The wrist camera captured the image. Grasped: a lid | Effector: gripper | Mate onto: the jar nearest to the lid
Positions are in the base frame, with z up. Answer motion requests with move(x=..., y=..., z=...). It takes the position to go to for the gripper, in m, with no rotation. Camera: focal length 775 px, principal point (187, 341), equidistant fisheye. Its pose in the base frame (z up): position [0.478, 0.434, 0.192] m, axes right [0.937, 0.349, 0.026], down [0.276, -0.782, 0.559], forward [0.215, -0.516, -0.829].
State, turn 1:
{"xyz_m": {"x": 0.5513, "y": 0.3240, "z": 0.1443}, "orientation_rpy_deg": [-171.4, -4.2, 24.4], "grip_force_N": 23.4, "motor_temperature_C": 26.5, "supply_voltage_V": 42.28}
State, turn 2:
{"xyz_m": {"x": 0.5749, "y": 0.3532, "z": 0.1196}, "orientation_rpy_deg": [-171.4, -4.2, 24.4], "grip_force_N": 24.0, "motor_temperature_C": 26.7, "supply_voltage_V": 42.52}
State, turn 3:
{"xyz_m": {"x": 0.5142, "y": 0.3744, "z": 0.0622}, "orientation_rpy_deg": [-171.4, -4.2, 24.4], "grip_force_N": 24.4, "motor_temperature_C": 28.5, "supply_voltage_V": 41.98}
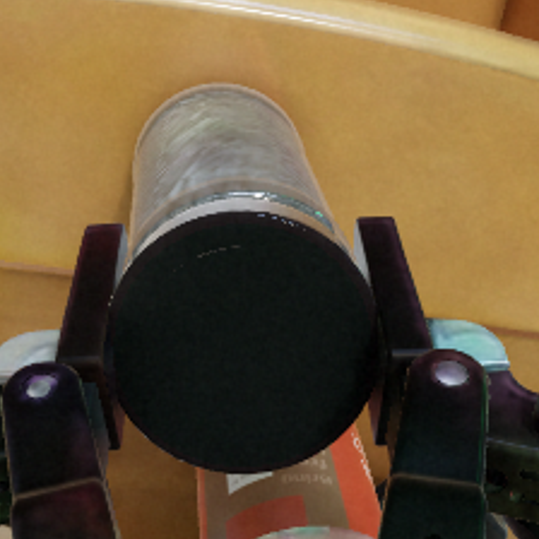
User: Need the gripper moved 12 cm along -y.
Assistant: move(x=0.5142, y=0.2544, z=0.0622)
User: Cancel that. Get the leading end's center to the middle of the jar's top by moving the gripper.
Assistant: move(x=0.5146, y=0.3746, z=0.0557)
